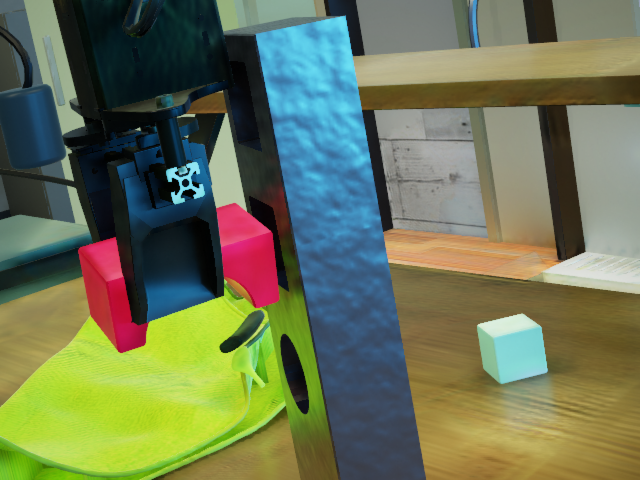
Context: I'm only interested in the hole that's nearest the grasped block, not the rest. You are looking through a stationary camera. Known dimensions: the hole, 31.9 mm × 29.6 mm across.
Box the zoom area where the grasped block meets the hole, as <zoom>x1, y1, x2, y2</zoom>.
<zoom>90, 50, 400, 360</zoom>
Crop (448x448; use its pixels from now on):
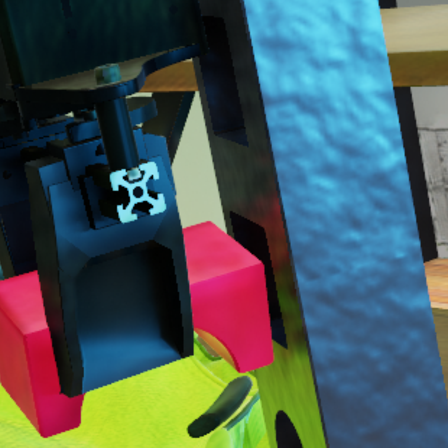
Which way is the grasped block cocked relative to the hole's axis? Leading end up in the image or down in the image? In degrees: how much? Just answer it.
up, 3°
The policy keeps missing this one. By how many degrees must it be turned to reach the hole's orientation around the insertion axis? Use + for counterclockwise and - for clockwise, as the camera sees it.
14°
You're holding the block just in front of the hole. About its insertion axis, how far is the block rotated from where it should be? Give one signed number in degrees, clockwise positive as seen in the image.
+14°
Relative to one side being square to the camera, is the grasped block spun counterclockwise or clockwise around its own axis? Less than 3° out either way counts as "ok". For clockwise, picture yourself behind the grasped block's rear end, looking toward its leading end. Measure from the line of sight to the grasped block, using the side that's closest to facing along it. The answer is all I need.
clockwise
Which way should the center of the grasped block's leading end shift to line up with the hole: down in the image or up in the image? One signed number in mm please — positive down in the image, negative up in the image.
-2
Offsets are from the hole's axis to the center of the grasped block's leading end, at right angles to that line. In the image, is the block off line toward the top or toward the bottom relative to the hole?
Toward the bottom
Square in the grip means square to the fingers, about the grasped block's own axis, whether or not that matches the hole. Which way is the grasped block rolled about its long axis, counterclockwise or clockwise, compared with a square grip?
clockwise
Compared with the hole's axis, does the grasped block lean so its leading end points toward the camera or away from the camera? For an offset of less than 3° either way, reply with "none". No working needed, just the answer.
away
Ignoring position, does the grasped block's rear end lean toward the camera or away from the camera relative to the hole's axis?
toward
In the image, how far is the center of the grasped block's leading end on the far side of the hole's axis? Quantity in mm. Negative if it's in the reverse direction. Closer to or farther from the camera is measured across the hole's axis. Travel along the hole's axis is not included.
+3
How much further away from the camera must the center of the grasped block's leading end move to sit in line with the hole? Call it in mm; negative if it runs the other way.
-3
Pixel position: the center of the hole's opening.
(257, 278)
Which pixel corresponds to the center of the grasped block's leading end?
(243, 290)
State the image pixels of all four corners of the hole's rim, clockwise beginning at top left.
(229, 210), (264, 228), (288, 350), (251, 324)
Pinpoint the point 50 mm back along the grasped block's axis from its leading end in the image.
(47, 350)
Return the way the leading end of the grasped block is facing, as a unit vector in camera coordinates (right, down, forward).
[0.88, -0.27, 0.39]
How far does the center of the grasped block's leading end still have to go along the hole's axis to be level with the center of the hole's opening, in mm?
3 mm
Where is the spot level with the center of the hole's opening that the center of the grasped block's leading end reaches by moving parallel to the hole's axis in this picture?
(256, 286)
